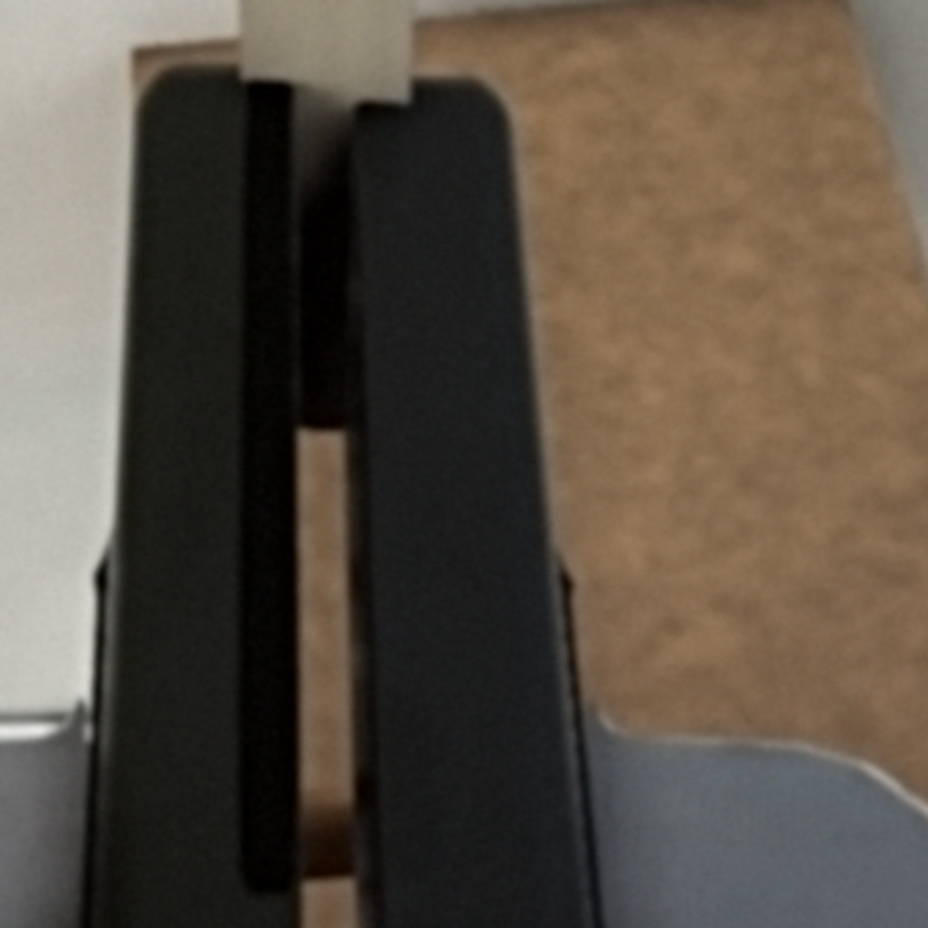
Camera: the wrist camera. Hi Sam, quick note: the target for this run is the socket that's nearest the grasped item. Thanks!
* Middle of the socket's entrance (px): [351, 831]
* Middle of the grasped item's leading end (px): [320, 422]
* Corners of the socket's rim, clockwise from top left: [253, 793], [443, 779], [453, 871], [257, 885]
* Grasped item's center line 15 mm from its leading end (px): [324, 190]
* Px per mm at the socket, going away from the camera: 16.3
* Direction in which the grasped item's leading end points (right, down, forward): [0.03, 0.66, 0.75]
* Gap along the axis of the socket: 34 mm
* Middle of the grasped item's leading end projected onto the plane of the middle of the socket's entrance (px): [360, 766]
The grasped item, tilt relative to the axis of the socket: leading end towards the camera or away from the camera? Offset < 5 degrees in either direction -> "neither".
neither
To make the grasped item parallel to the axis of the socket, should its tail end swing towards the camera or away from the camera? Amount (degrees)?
3 degrees towards
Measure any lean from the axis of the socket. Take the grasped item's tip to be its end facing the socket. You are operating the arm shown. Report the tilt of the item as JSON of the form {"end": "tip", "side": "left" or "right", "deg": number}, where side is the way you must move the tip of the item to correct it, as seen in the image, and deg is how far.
{"end": "tip", "side": "right", "deg": 5}
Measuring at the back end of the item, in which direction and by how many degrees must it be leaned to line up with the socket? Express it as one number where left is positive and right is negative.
+5°
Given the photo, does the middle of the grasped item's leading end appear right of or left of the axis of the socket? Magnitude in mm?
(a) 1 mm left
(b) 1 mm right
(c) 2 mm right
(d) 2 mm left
b
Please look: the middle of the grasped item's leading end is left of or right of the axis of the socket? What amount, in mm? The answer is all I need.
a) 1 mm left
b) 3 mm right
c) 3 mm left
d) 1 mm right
d
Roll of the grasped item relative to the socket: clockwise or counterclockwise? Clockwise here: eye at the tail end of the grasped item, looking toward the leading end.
Clockwise
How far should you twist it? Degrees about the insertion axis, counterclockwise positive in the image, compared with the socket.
+9
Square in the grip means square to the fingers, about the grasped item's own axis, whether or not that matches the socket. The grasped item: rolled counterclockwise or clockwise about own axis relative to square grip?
Clockwise
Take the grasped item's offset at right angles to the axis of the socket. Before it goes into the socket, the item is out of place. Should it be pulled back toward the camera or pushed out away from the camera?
Pulled back
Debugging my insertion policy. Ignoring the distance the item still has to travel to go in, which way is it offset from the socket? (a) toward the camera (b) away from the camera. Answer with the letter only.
b
